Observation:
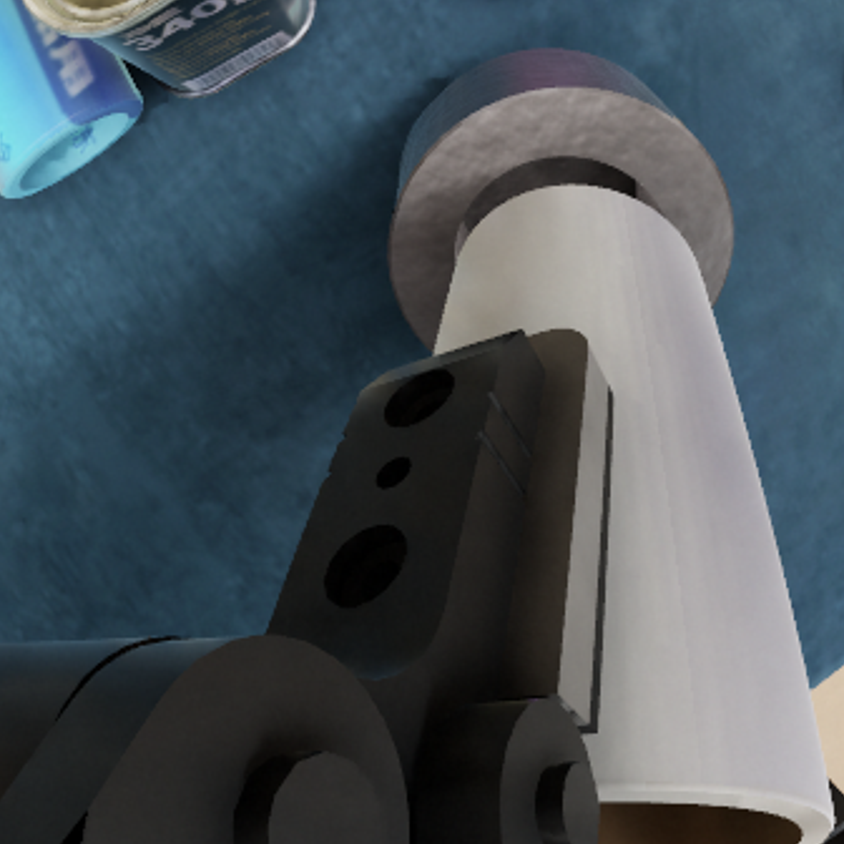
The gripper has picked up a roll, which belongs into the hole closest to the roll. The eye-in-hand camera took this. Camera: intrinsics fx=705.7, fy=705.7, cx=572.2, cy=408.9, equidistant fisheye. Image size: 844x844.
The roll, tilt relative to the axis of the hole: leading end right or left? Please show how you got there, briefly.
Leading end at x=579, y=301
50 mm back along its center line: x=585, y=509
If it were straight, that would be at x=634, y=501
The difference has a component of 49.3 px left
At about 7.7 px/mm, that's 49.3 / 7.7 = 6.4 mm
Its back end leans asin(6.4 / 50) = 7° that way, so its leading end points right
Final answer: Right
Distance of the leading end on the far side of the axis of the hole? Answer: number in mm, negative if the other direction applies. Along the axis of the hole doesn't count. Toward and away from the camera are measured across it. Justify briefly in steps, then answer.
Leading end at x=579, y=301, hole at x=565, y=260
Gap along the axis ≈ 29.7 mm
Pushed straight in, it lands at x=560, y=232
Its miss has a component of 28.3 px toward the camera
Scale that way ≈ 3.96 px/mm
Offset = 28.3 / 3.96 = 7.1 mm
Final answer: -7.1
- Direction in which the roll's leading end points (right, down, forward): [-0.01, -0.66, 0.75]
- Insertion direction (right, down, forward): [-0.13, -0.64, 0.76]
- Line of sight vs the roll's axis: 32°
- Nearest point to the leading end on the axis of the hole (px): x=585, y=332
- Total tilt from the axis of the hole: 7°
